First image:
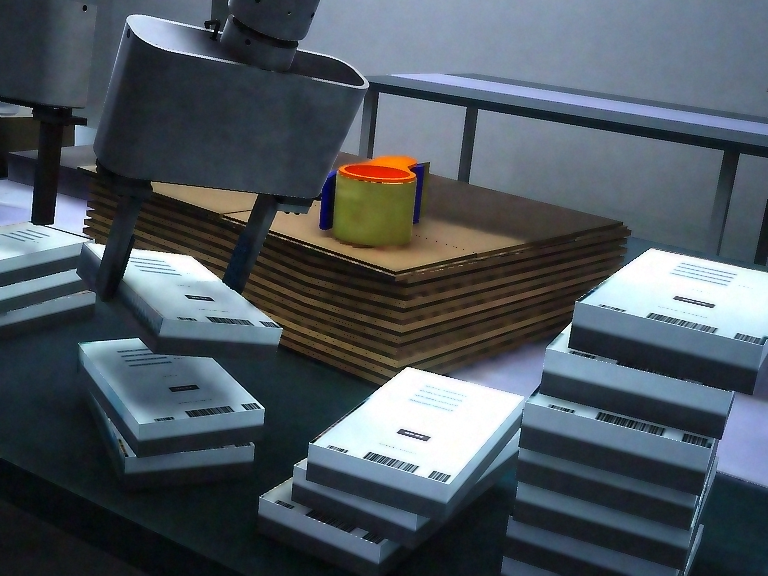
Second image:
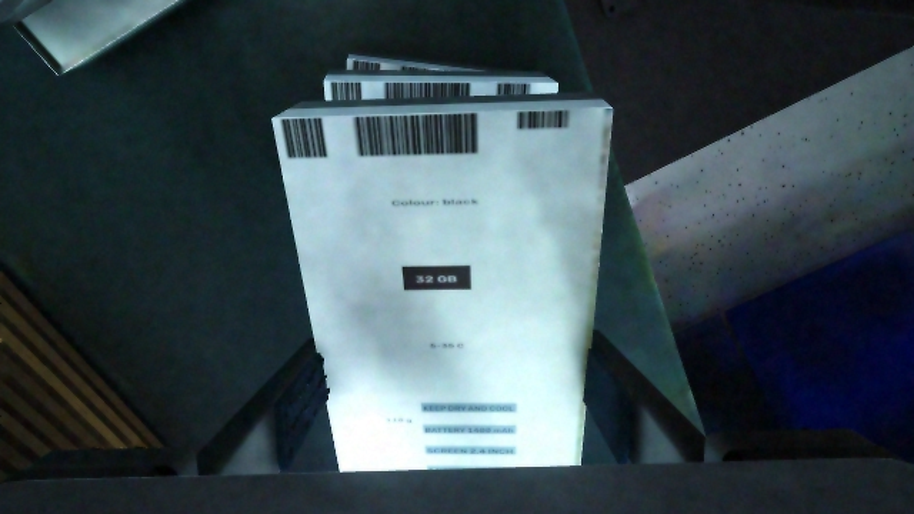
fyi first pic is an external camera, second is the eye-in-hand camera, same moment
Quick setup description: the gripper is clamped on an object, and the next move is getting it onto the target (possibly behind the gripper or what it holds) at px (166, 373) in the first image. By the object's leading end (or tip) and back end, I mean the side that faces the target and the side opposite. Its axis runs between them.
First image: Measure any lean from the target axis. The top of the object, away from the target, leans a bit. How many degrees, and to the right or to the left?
11° to the right

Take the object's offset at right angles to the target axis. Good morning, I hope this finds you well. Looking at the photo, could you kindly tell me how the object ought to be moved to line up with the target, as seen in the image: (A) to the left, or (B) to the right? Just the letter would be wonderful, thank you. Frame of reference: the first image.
A

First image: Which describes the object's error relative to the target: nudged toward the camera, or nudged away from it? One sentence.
It's nudged toward the camera.

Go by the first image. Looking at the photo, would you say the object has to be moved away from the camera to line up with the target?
Yes
